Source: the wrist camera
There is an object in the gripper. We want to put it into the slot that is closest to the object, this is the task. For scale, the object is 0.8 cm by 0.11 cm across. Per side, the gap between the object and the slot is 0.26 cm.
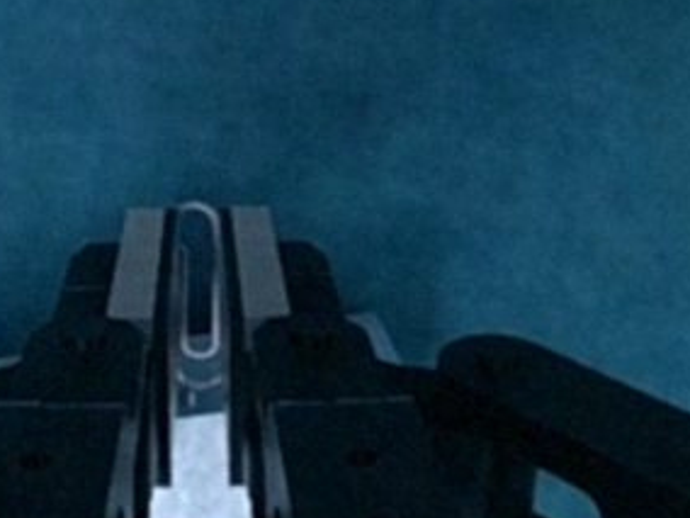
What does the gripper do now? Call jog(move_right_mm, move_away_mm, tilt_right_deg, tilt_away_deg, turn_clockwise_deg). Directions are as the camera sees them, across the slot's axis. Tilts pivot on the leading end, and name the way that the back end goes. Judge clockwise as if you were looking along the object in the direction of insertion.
jog(-7.6, 2.2, -6, -1, -10)

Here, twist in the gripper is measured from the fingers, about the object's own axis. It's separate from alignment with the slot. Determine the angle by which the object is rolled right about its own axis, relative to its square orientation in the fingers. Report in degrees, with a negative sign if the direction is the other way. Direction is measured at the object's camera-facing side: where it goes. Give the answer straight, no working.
-7
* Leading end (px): (200, 388)
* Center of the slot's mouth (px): (149, 403)
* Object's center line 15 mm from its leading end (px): (198, 291)
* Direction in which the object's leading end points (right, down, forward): [0.01, 0.98, 0.18]
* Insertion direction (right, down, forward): [0.11, 0.97, 0.20]
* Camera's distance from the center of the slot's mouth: 17.2 cm
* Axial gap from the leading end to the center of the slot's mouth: 2 mm
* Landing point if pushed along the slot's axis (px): (202, 402)
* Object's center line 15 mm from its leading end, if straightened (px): (188, 293)
